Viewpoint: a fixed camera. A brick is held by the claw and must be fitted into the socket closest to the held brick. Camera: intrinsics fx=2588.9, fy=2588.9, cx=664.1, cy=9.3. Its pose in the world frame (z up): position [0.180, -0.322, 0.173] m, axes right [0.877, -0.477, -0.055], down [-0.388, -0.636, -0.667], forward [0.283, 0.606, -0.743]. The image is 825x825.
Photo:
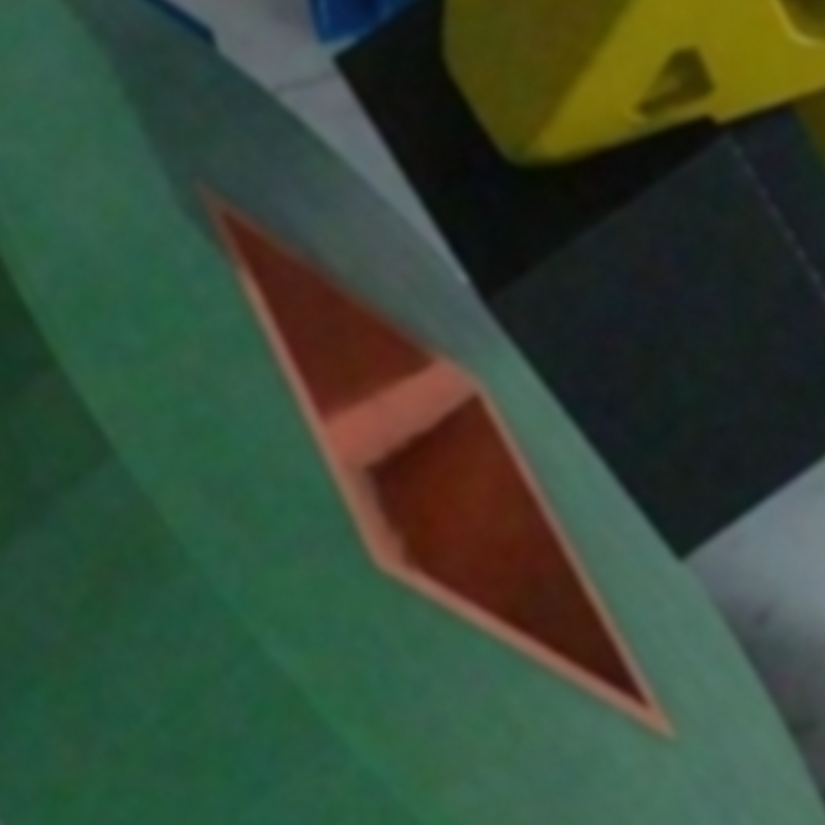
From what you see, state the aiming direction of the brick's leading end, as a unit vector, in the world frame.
[-0.96, -0.02, -0.28]
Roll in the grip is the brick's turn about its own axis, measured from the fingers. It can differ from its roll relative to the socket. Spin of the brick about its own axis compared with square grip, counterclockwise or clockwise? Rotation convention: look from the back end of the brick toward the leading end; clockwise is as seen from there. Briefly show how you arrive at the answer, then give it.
Across its leading end, its midline runs from (400, 172) to (594, 429)
Square in the fingers, that would run from (411, 190) to (582, 411)
So it's rolled about 8° clockwise
Final answer: clockwise
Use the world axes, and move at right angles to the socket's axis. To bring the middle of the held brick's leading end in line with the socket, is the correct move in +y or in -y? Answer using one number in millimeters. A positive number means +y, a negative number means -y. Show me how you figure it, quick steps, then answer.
Move down in the image ≈ 5.3 mm, along [0.25, -0.83, -0.50]
Move away from the camera ≈ -0.4 mm, along [0.37, 0.56, -0.74]
y: 5.3 × -0.83 + -0.4 × 0.56 = -4.6 mm
Final answer: -4.6
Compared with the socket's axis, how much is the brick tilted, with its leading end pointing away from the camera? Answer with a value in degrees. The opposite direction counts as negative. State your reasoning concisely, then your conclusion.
If it were straight, the brick would be seen about 78° from end-on
It's seen about 88° from end-on
Its back end leans 88 - 78 = 10° away from the camera, so its leading end points toward the camera
Final answer: -10
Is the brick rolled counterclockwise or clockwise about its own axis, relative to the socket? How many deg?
clockwise, 7°
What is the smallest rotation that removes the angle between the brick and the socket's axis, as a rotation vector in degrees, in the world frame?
[0, -10, -1]
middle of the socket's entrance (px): (436, 460)
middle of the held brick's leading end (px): (502, 307)
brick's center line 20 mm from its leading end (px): (729, 148)
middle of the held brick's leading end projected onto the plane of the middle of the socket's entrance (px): (390, 402)
